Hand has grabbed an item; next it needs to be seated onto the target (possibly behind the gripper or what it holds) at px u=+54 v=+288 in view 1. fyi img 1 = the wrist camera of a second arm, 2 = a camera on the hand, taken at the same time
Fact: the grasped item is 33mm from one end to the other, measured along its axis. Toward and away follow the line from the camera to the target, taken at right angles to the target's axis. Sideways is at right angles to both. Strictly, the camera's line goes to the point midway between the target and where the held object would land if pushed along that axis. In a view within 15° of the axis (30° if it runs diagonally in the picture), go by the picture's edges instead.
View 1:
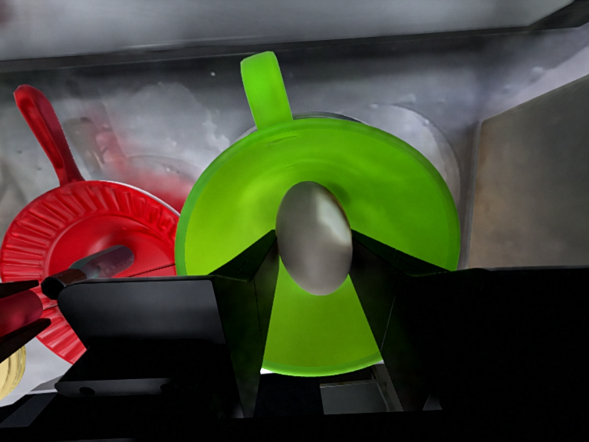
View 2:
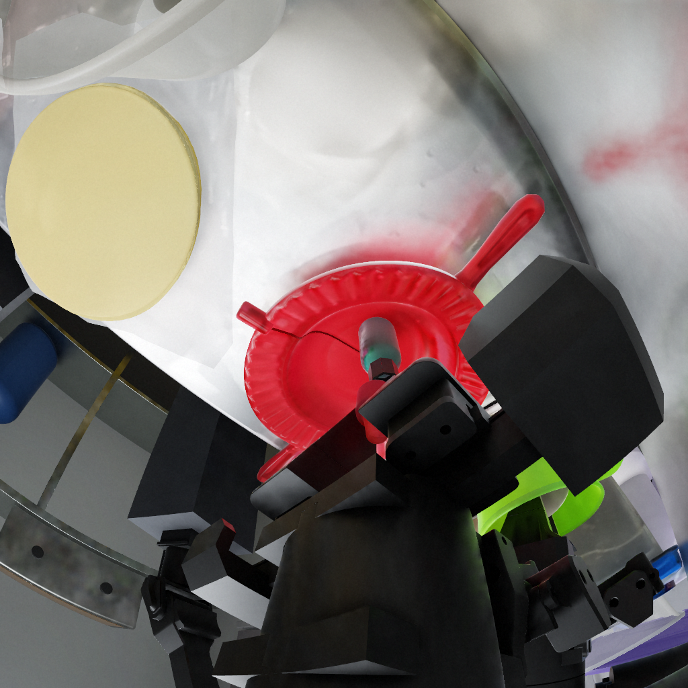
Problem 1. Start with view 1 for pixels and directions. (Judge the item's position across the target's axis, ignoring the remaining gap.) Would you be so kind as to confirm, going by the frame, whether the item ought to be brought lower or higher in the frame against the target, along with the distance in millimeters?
Higher, 2.4 mm
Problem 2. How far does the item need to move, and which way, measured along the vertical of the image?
2.4 mm toward the top
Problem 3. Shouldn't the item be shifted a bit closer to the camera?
Yes
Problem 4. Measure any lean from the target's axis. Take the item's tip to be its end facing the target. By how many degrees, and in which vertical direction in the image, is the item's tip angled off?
7° down
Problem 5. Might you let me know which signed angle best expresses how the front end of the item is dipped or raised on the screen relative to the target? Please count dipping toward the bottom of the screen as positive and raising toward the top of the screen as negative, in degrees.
+7°
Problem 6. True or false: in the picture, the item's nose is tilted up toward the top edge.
False
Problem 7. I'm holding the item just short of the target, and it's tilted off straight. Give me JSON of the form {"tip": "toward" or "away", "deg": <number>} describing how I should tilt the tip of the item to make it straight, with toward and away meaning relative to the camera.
{"tip": "away", "deg": 10}
